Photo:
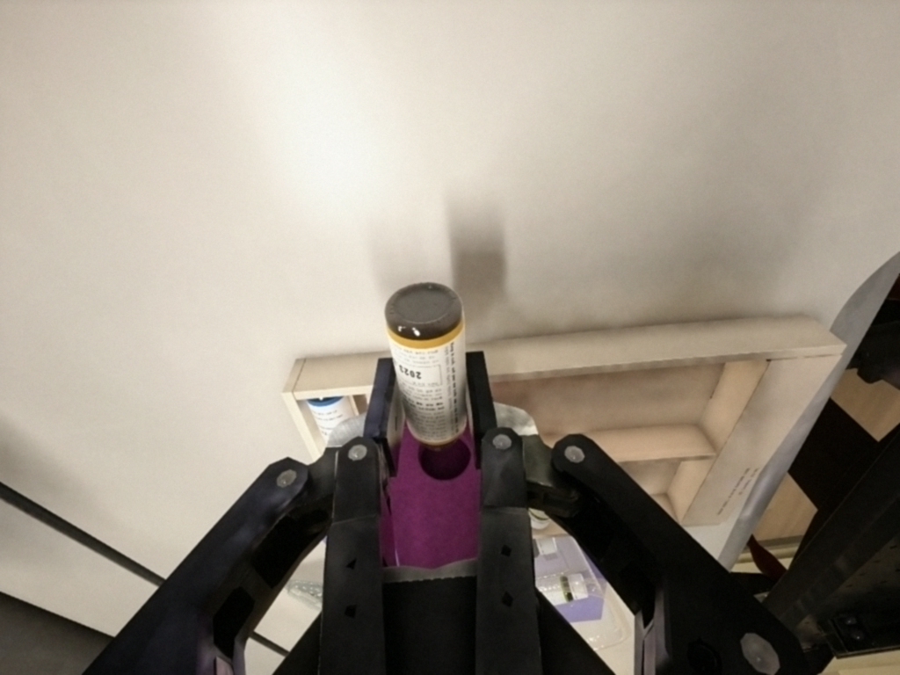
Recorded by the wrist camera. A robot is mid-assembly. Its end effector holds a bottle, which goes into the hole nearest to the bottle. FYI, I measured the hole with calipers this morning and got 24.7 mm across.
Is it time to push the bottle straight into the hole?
Not yet. Swing the bottle's tail end 4° left and 8° towards the camera, pivoting on its leading end. Then guide it straight in.
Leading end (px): (438,433)
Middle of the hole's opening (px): (444,452)
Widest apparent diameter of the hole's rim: 54 px
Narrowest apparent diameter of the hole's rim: 51 px
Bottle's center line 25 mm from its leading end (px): (434,397)
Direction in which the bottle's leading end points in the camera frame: [0.05, 0.71, 0.70]
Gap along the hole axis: 23 mm
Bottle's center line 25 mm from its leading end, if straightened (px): (431,406)
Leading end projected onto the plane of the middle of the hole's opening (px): (444,453)
